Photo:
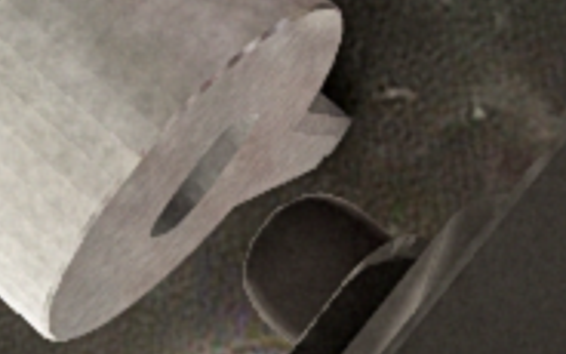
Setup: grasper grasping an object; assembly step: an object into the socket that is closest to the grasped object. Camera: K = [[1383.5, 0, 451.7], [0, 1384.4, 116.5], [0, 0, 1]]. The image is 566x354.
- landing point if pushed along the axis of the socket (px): (200, 168)
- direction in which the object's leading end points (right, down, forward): [-0.76, -0.63, 0.14]

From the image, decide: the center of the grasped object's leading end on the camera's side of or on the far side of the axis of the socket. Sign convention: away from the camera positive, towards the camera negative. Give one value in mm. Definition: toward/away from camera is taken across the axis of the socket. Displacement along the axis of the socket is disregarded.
-4.5
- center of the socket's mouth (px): (204, 175)
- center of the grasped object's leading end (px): (267, 225)
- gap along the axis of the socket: 11.8 mm
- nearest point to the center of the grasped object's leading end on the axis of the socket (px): (269, 231)
